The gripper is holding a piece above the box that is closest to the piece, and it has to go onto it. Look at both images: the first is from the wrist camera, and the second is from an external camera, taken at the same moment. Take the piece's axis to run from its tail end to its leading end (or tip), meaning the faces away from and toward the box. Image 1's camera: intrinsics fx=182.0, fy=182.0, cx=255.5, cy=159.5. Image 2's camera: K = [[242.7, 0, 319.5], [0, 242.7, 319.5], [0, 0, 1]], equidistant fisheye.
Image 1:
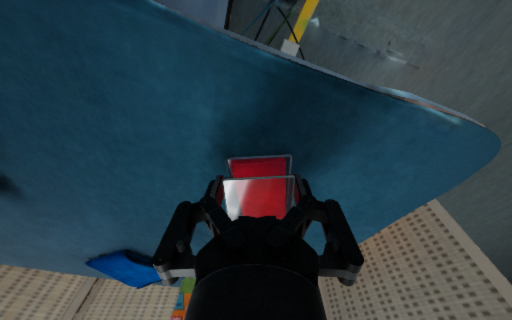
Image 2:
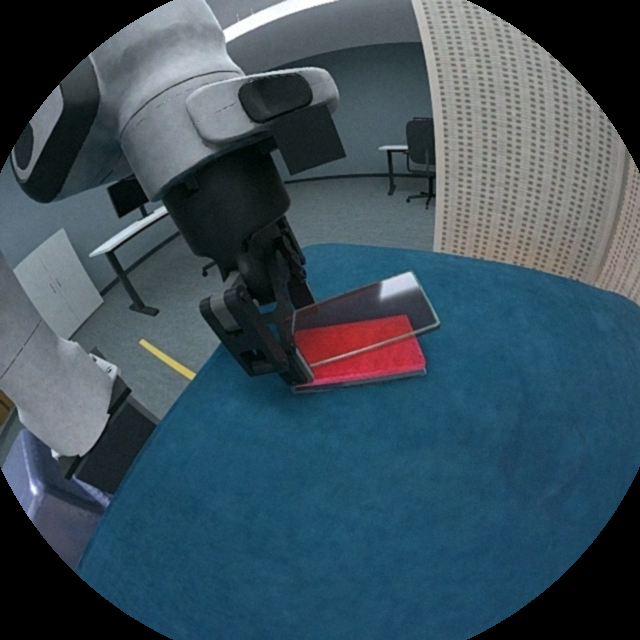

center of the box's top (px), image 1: (261, 195)
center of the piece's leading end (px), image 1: (261, 218)
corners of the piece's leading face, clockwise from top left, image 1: (222, 176), (294, 173), (292, 253), (235, 254)
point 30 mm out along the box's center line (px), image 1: (261, 214)
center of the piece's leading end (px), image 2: (357, 319)
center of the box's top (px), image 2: (355, 345)
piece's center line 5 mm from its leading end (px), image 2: (355, 315)
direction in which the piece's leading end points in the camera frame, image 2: [0.43, 0.68, 0.59]
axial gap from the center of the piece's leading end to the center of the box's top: 33.8 mm
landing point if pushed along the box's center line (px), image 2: (359, 345)
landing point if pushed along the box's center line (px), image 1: (261, 197)
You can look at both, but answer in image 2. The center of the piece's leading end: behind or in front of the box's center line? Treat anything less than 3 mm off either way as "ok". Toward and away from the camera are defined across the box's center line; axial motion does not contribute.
ok
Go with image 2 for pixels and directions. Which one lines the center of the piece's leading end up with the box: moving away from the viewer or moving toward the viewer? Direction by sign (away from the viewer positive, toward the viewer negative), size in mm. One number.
0.6
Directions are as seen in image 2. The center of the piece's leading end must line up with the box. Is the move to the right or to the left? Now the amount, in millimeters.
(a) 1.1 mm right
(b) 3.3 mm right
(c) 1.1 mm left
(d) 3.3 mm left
d
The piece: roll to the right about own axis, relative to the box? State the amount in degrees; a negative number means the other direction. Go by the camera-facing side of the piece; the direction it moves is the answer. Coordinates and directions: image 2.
-1
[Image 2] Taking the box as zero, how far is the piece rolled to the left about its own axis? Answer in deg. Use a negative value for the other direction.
1
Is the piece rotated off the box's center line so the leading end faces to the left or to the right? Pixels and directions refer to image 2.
right
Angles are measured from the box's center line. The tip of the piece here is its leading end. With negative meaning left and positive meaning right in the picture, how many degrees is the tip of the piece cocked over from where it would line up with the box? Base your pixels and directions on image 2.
16°
